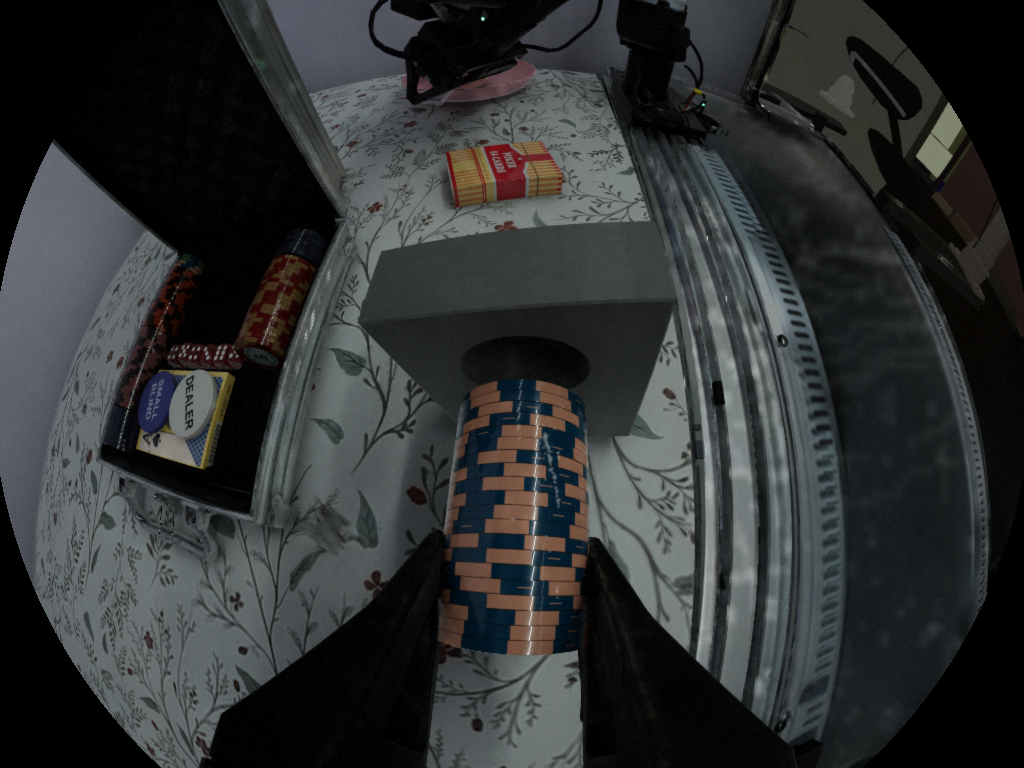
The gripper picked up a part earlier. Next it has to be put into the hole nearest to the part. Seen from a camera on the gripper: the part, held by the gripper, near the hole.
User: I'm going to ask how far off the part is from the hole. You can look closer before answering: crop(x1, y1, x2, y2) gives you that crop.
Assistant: crop(240, 290, 690, 740)
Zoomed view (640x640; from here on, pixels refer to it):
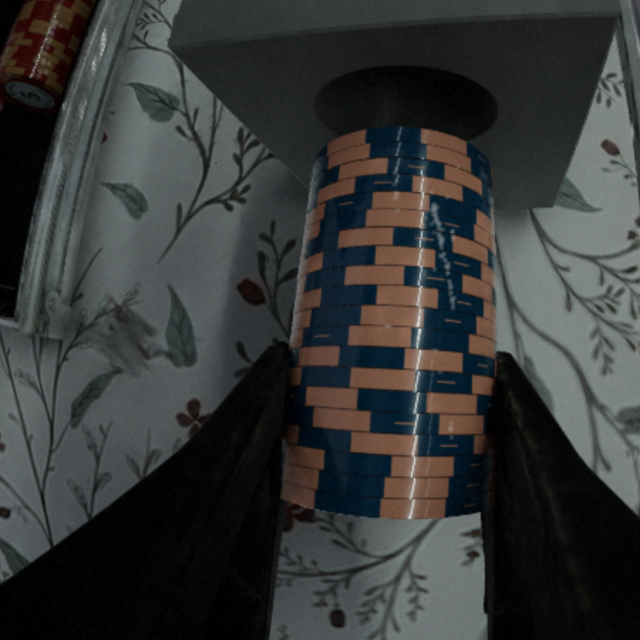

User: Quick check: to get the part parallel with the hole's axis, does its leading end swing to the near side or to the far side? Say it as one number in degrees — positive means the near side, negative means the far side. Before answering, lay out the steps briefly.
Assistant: If it were straight, the part would be seen about 70° from end-on
It's seen about 62° from end-on
Its tail end leans 70 - 62 = 8° to the near side, so its leading end points to the far side
So: 8

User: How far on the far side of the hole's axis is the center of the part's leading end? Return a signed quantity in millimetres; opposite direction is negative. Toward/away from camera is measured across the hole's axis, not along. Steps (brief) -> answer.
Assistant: Leading end at (402, 175), hole at (405, 114)
Gap along the axis ≈ 12.5 mm
Pushed straight in, it lands at (404, 125)
Its miss has a component of 10.6 px to the far side
Scale that way ≈ 1.92 px/mm
Offset = 10.6 / 1.92 = 5.5 mm
So: 5.5

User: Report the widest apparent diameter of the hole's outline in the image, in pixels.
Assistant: 184

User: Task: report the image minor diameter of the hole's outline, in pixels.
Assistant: 84

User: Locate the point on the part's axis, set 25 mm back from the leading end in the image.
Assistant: (397, 284)

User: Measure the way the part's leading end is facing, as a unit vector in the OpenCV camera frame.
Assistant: [0.06, -0.84, 0.54]

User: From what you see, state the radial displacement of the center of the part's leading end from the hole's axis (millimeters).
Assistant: 5.5
